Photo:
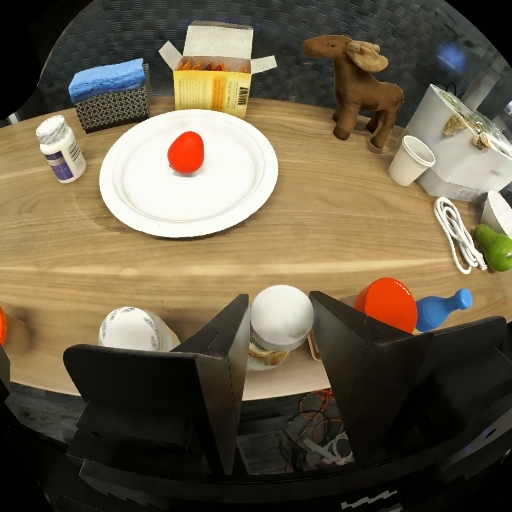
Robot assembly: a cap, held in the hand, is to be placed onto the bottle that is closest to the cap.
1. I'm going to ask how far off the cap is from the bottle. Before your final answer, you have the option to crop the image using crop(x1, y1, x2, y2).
crop(220, 270, 320, 370)
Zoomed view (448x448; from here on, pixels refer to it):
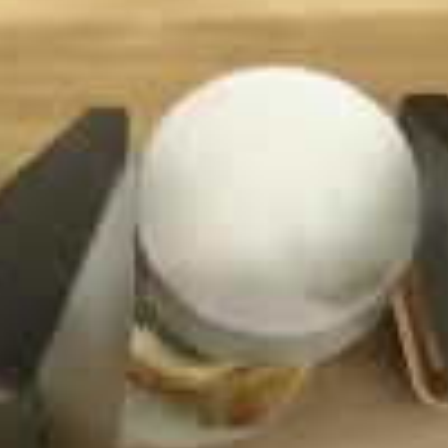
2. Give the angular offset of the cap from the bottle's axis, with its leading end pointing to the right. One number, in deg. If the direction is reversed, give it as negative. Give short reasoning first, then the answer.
Leading end at [270, 234]
10 mm back along its center line: [277, 197]
If it were straight, that would be at [297, 213]
The difference has a component of 18.4 px to the left
At about 10.75 px/mm, that's 18.4 / 10.75 = 1.7 mm
Its back end leans asin(1.7 / 10) = 10° that way, so its leading end points to the right
Final answer: +10
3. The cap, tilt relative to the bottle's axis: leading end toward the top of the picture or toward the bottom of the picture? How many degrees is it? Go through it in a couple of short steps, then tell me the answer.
Leading end at [270, 234]
10 mm back along its center line: [277, 197]
If it were straight, that would be at [297, 213]
The difference has a component of 16.2 px toward the top of the picture
At about 10.8 px/mm, that's 16.2 / 10.8 = 1.5 mm
Its back end leans asin(1.5 / 10) = 9° that way, so its leading end points toward the bottom of the picture
Final answer: 9° down
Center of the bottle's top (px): [211, 282]
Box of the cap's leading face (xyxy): [130, 109, 407, 369]
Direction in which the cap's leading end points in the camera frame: [0.02, 0.56, 0.83]
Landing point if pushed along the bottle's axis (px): [209, 280]
